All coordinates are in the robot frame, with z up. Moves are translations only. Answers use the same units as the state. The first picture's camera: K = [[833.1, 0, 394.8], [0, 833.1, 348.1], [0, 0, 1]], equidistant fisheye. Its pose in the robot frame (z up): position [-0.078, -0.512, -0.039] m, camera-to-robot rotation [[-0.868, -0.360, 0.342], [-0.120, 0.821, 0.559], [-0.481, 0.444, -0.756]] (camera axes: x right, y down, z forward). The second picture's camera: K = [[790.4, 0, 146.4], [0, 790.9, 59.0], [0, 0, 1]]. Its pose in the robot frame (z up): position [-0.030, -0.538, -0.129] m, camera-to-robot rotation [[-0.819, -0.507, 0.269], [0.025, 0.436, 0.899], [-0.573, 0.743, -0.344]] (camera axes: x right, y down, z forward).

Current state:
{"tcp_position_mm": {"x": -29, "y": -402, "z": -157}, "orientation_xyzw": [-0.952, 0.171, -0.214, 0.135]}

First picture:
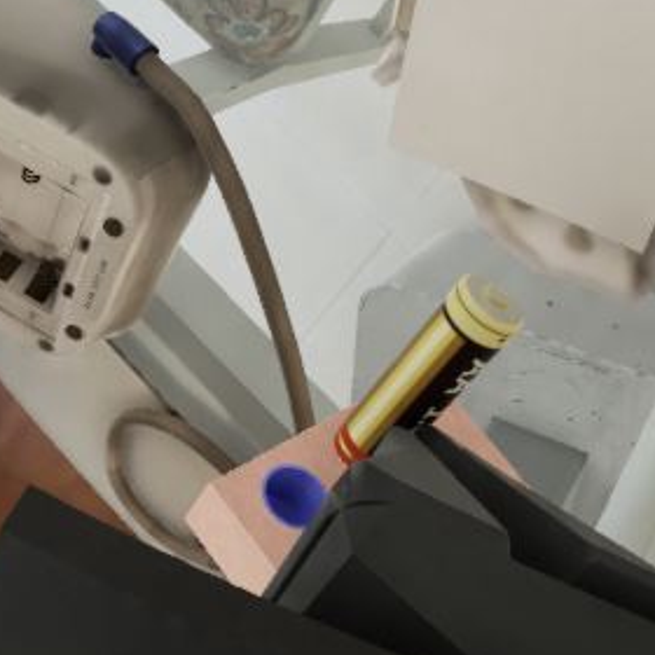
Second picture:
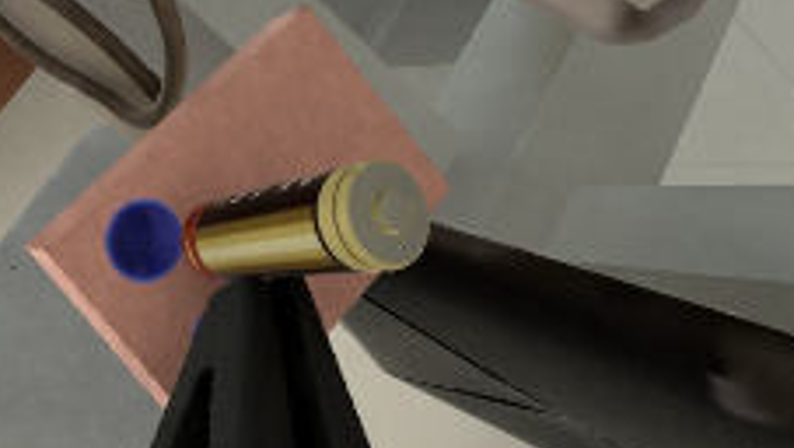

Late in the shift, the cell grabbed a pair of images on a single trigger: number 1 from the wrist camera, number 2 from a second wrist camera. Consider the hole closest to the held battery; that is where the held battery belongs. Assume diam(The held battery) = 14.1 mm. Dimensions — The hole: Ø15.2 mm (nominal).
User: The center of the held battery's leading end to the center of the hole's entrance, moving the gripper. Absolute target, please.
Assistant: {"x": -16, "y": -384, "z": -153}
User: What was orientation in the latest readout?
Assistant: [-0.952, 0.171, -0.214, 0.135]
